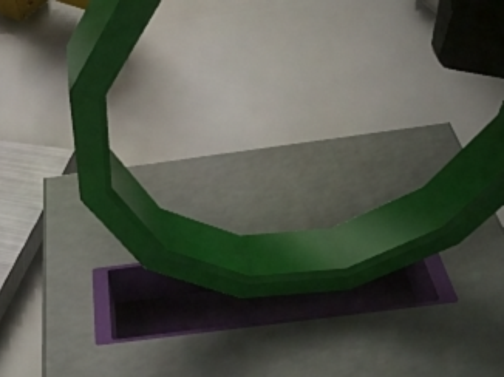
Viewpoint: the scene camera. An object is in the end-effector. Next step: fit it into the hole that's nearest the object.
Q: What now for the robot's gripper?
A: Swing the object's upper end 5° left, pivoting on its leading end. Move the object 4.2 mm left. Then push it straight in.
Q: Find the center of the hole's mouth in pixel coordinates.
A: [265, 284]
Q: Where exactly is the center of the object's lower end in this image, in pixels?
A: [288, 270]
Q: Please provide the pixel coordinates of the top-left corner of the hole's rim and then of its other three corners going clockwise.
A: [107, 270], [412, 231], [440, 300], [111, 339]
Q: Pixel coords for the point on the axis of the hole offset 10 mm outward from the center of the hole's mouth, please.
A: [265, 249]
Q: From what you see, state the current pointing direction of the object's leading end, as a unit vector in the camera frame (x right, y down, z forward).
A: [0.05, 0.65, 0.76]
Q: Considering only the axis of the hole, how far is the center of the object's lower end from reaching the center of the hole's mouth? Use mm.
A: 5.2 mm
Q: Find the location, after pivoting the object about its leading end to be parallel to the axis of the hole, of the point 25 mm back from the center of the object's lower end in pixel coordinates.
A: [293, 168]
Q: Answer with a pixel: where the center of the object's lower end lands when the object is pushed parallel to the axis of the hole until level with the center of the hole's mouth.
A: [287, 288]
